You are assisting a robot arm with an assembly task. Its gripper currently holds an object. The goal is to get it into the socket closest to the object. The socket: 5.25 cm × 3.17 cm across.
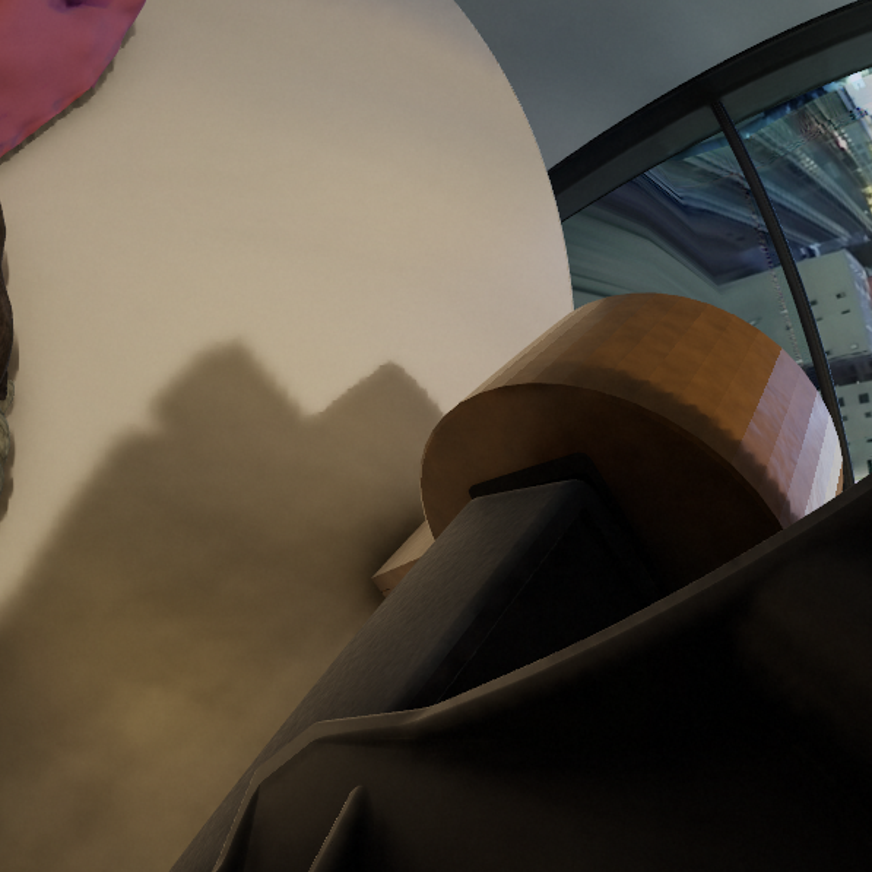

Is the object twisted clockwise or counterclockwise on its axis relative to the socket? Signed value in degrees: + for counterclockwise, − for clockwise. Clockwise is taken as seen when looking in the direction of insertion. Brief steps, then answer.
Across its leading end, its midline runs from [530, 484] to [647, 650]
Matched to the socket, that would run from [529, 484] to [648, 650]
So it's rolled about 1° clockwise
Answer: -1
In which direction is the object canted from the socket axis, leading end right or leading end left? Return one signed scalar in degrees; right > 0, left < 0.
0
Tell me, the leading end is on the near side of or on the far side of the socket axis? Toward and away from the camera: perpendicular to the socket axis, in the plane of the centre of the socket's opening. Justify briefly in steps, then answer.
Leading end at [596, 575], socket at [592, 581]
Gap along the axis ≈ 6.8 mm
Pushed straight in, it lands at [611, 552]
Its miss has a component of 34.5 px to the near side
Scale that way ≈ 2.85 px/mm
Offset = 34.5 / 2.85 = 12.1 mm
Answer: Near side
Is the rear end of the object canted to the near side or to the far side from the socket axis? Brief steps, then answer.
Leading end at [596, 575]
20 mm back along its center line: [542, 654]
If it were straight, that would be at [545, 650]
The difference has a component of 5.1 px to the far side
At about 2.52 px/mm, that's 5.1 / 2.52 = 2.0 mm
Its rear end leans asin(2.0 / 20) = 6° that way, so its leading end points to the near side
Answer: Far side
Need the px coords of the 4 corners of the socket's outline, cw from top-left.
[480, 500], [586, 470], [697, 663], [593, 658]
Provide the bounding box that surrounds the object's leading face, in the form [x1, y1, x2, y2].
[483, 472, 702, 657]
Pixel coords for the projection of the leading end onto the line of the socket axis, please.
[577, 603]
